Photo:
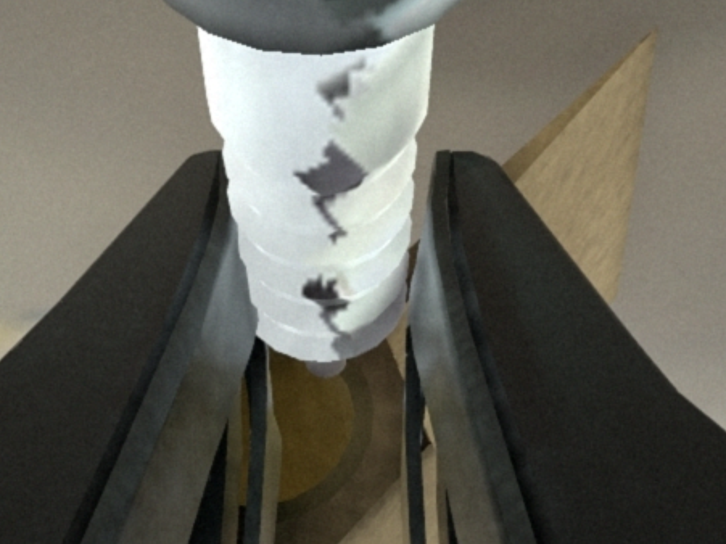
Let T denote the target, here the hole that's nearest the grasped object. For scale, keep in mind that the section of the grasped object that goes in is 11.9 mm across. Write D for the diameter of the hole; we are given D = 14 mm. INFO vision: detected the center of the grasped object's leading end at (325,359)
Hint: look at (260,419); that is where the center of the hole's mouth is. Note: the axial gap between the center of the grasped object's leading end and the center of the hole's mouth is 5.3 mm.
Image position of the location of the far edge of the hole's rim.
(243,342)

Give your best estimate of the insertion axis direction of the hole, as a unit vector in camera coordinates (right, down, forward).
[0.06, 0.58, 0.81]

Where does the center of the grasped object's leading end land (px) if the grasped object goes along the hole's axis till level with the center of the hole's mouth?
(332,396)

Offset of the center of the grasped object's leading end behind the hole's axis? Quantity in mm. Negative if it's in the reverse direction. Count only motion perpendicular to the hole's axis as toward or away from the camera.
+0.4

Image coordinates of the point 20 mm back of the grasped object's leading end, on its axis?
(320,187)

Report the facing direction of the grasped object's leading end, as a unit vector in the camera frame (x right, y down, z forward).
[-0.03, 0.57, 0.82]

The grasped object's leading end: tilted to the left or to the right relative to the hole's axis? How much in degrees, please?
5 deg left

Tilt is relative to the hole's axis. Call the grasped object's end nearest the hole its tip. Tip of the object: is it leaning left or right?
Left.
